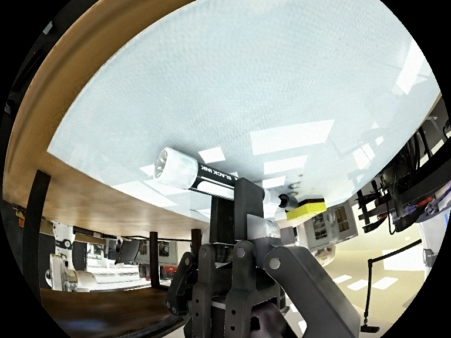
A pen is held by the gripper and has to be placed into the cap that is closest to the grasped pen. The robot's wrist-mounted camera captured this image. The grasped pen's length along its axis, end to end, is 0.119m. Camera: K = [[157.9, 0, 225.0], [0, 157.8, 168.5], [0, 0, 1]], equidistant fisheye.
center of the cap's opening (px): (283, 200)
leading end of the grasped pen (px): (277, 201)
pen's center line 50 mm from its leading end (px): (247, 192)
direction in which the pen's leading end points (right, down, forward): [0.70, 0.30, 0.65]
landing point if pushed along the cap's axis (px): (282, 203)
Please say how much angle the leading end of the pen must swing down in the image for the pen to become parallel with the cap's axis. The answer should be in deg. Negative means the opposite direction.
0
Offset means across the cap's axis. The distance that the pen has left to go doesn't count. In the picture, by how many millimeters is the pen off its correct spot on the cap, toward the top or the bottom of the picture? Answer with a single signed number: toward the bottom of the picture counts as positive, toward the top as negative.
+3 mm
